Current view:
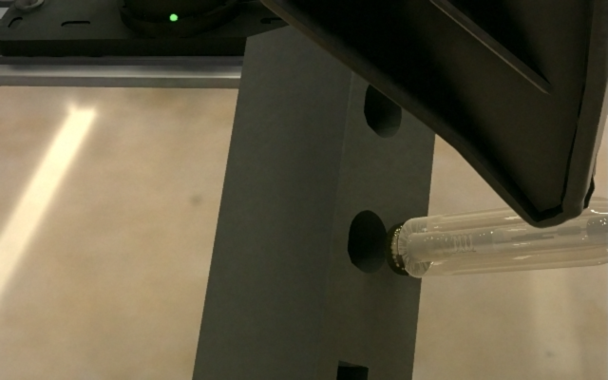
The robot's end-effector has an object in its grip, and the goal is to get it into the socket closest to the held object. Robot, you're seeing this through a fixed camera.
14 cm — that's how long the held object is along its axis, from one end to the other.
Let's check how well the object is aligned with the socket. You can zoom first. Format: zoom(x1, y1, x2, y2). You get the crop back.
zoom(238, 10, 608, 380)
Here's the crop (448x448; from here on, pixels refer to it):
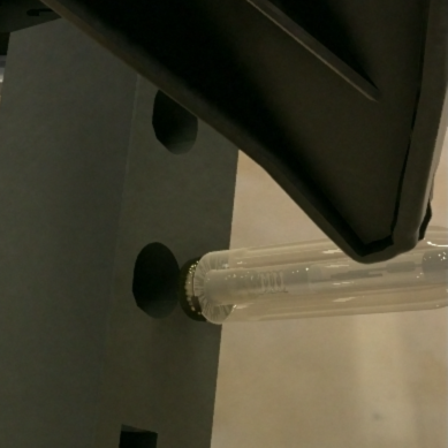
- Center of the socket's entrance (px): (156, 281)
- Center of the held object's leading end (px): (191, 290)
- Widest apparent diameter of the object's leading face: 63 px
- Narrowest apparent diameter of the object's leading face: 38 px
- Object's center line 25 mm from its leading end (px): (298, 279)
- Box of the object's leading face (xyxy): [171, 259, 210, 321]
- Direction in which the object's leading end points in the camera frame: [-0.73, 0.12, 0.68]
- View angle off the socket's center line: 52°
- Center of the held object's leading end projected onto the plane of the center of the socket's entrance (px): (169, 291)
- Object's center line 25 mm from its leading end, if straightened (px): (299, 284)
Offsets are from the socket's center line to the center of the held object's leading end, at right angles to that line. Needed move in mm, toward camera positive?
3.9 mm
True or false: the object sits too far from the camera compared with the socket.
True
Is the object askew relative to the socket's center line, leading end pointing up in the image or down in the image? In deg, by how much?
Down, 2°
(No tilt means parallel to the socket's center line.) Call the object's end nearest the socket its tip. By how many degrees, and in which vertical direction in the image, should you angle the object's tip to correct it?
2° up
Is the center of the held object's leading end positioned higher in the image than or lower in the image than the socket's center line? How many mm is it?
Lower, 2.2 mm
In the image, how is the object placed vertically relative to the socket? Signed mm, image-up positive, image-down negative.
-2.2 mm
